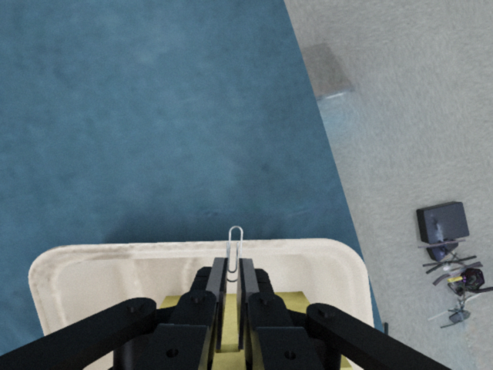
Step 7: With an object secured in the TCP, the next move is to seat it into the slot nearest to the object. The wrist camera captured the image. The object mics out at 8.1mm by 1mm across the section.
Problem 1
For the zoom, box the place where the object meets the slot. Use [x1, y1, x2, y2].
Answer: [150, 210, 310, 370]
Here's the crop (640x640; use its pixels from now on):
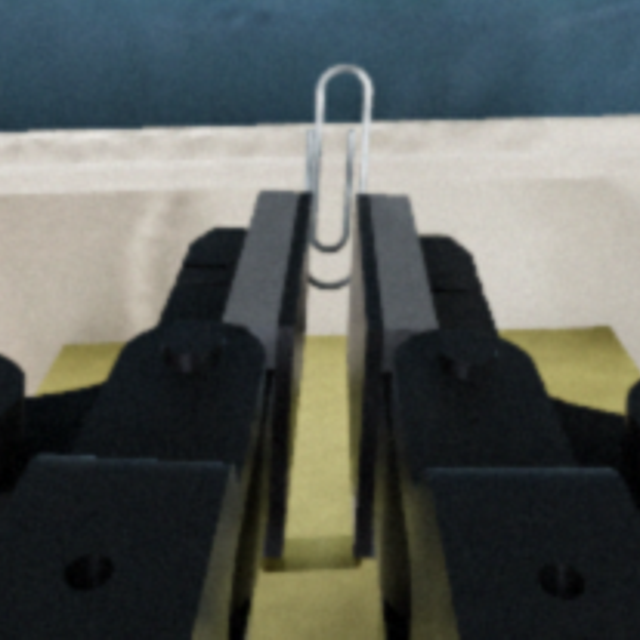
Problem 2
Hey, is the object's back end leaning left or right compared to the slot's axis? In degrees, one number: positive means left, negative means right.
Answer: -4
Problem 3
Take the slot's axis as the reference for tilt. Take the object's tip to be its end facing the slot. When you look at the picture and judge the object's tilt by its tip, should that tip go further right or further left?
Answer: The tip should go further right.
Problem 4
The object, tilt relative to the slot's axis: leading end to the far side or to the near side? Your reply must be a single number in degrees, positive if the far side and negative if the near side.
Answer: 7
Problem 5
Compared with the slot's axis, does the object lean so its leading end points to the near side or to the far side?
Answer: far side
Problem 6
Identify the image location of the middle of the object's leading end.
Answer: (329, 289)
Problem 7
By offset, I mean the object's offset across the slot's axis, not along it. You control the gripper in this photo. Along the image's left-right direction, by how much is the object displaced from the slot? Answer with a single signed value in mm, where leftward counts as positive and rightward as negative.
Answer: -2.6 mm
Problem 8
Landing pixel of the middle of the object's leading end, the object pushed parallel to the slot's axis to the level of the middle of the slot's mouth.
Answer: (331, 555)
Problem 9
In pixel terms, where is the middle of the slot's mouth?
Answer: (311, 553)
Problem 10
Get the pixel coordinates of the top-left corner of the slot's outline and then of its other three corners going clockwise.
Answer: (260, 539), (362, 534), (364, 568), (256, 573)
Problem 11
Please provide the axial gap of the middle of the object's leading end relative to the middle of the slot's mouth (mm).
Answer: 34.5 mm
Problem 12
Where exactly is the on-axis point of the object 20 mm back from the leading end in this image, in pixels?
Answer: (338, 141)
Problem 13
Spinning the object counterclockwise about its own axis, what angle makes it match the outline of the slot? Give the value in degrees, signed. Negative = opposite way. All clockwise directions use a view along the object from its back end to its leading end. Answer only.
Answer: -5
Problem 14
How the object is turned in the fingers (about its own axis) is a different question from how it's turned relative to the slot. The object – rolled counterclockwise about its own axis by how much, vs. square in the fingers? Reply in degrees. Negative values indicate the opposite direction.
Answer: 6
